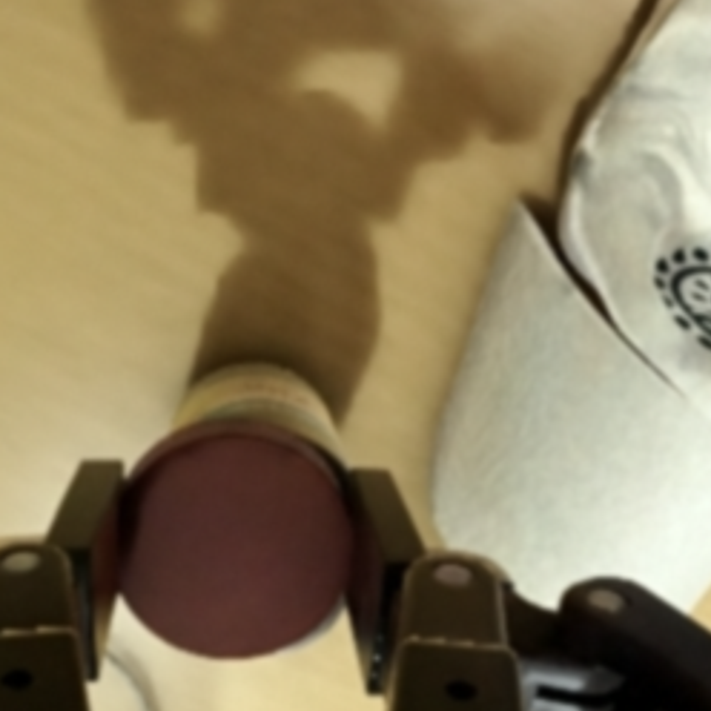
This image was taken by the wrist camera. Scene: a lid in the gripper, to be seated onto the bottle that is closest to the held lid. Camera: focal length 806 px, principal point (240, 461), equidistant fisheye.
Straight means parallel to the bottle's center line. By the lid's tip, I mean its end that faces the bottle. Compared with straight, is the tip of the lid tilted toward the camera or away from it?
The tip is tilted 3° away from the camera.
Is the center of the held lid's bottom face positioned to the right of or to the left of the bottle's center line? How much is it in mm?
5.7 mm left
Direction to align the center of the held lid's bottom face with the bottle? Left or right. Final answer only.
Right
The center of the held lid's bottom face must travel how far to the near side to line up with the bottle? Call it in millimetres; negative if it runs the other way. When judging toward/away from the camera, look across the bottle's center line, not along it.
-16.2
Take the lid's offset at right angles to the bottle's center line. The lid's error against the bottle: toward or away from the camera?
Toward
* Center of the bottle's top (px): (265, 583)
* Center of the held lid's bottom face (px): (231, 531)
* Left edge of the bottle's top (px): (174, 588)
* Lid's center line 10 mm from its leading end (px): (231, 554)
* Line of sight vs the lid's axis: 22 degrees
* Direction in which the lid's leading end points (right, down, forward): [-0.02, -0.30, 0.95]
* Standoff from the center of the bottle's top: 9.7 mm
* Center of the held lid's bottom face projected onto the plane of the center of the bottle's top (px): (230, 508)
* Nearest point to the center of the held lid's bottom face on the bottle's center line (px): (267, 608)
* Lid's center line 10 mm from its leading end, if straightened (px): (231, 556)
